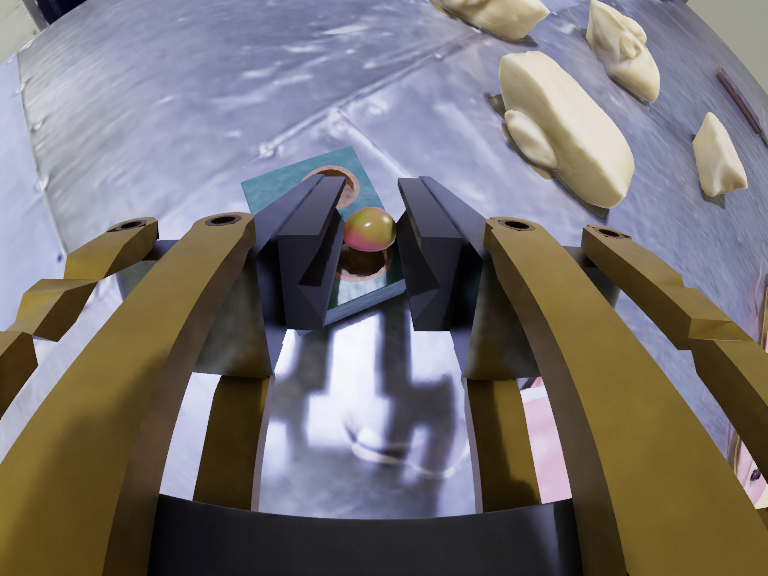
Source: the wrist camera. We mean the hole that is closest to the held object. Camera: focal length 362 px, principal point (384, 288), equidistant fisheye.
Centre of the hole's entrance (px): (359, 256)
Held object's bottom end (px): (368, 233)
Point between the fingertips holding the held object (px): (371, 205)
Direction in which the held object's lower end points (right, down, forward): [-0.30, 0.32, 0.90]
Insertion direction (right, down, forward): [-0.15, 0.27, 0.95]
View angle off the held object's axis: 31 degrees
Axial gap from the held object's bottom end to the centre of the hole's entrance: 11 mm
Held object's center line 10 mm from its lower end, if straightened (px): (371, 221)
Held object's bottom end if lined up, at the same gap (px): (362, 245)
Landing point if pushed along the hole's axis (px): (365, 245)

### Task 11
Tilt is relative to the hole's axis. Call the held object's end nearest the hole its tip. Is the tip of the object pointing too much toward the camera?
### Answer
Yes

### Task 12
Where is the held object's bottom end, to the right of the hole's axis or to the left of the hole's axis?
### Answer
Right

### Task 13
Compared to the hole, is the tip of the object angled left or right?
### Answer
Left.

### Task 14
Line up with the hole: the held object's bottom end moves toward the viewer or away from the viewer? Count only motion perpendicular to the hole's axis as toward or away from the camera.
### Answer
Toward

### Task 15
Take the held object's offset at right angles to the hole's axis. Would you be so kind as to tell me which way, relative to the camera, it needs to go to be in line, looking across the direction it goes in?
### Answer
Toward the camera
